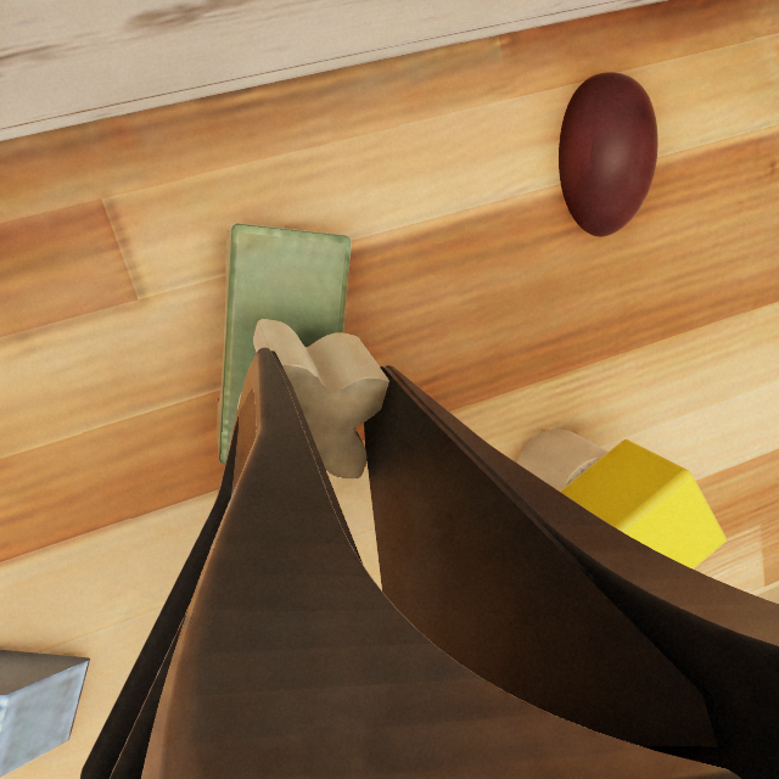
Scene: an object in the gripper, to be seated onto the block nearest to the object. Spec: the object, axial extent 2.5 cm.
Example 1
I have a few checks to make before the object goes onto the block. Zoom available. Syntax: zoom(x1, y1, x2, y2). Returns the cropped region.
zoom(100, 100, 520, 520)
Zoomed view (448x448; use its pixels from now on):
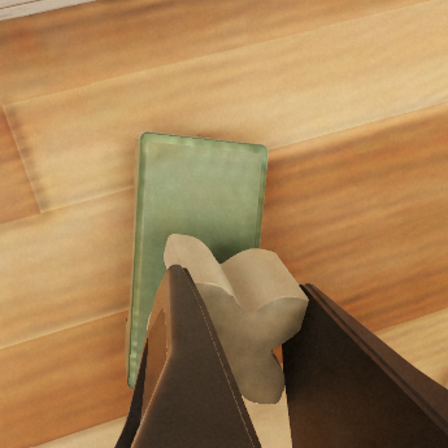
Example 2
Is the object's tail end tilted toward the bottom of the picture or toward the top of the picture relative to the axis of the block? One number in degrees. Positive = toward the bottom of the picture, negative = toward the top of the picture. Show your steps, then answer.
Leading end at (211, 292)
20 mm back along its center line: (231, 335)
If it were straight, that would be at (226, 314)
The difference has a component of 21.6 px toward the bottom of the picture
At about 5.01 px/mm, that's 21.6 / 5.01 = 4.3 mm
Its tail end leans asin(4.3 / 20) = 12° that way, so its leading end points toward the top of the picture
=> 12
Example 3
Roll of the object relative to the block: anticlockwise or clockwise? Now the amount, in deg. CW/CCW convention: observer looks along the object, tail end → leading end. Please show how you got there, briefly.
Across its leading end, its midline runs from (156, 284) to (263, 300)
Matched to the block, that would run from (155, 291) to (265, 294)
So it's rolled about 7° clockwise
=> Clockwise, 7°
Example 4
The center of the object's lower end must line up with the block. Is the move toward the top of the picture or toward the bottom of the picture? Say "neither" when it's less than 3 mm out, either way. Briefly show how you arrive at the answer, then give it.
Leading end at (211, 292), block at (197, 270)
Gap along the axis ≈ 15.9 mm
Pushed straight on, it lands at (202, 278)
Its miss has a component of 8.7 px toward the bottom of the picture
Scale that way ≈ 4.11 px/mm
Offset = 8.7 / 4.11 = 2.1 mm
=> neither
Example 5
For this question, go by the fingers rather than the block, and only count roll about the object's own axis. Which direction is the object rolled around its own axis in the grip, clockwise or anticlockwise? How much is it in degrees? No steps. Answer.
Clockwise, 1°
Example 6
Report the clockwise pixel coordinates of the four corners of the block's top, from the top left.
(141, 131), (270, 146), (247, 391), (127, 391)
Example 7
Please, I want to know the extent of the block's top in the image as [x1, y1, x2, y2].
[127, 131, 270, 391]
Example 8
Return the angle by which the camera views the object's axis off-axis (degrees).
27°
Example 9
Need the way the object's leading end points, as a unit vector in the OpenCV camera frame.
[-0.31, -0.43, 0.85]
